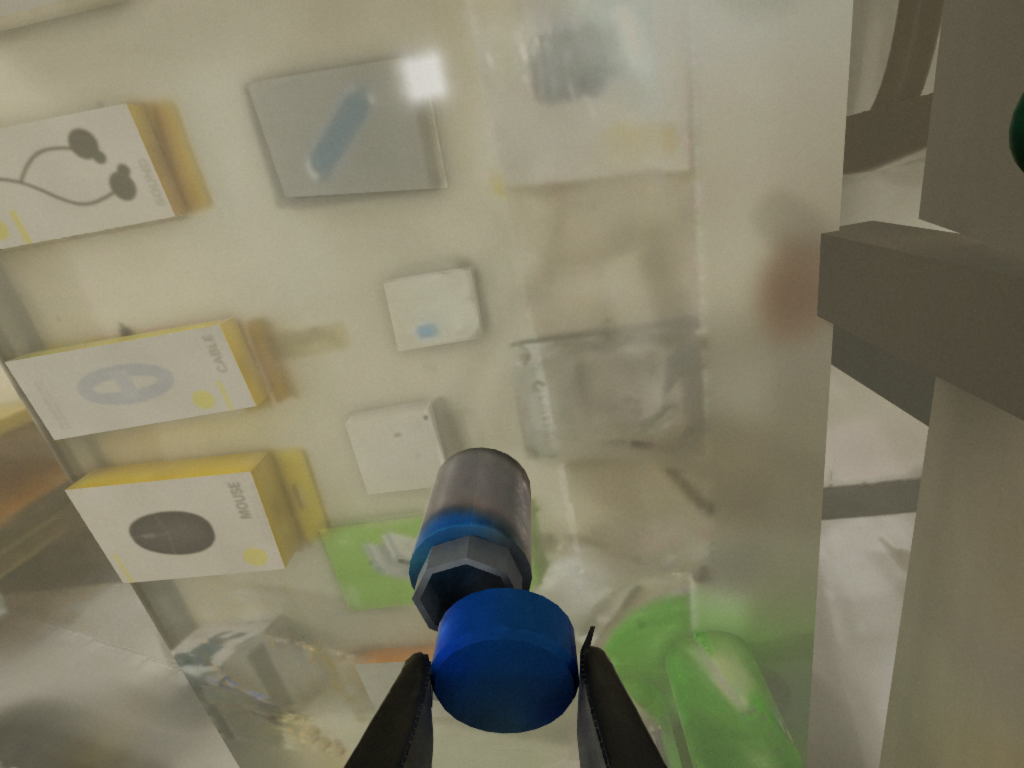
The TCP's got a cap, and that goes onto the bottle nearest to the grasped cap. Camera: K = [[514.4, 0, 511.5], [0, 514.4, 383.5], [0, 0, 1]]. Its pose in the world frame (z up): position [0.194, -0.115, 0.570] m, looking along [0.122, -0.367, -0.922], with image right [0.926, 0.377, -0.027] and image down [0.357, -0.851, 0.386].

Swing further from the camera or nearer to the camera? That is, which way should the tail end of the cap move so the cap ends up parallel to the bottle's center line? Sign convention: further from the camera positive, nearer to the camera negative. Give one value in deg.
-1

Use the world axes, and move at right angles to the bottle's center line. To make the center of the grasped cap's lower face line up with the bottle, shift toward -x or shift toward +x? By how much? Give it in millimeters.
9.3 mm -x

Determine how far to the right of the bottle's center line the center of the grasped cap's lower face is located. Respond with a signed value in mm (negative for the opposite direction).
8.1

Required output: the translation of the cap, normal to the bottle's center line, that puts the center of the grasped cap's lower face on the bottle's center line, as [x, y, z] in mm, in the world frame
[-9.3, 2.7, 0.0]

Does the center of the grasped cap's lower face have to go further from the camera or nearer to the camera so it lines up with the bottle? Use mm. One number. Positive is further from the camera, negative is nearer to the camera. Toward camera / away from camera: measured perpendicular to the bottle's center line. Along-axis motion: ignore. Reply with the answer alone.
-5.3

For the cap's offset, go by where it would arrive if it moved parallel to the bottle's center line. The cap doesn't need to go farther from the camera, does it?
No, it doesn't.

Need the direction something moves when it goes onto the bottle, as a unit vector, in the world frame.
[0.00, 0.00, -1.00]

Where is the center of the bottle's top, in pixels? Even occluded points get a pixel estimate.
[466, 601]

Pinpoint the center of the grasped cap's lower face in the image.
[506, 639]

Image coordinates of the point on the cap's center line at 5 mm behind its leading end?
[505, 663]

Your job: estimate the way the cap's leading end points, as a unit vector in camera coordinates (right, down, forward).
[0.02, -0.41, 0.91]

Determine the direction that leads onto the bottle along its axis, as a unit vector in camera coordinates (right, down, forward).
[0.03, -0.39, 0.92]

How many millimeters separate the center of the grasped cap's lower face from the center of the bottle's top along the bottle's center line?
3.1 mm

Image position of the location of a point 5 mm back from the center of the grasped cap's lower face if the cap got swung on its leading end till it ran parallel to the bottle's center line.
[505, 662]
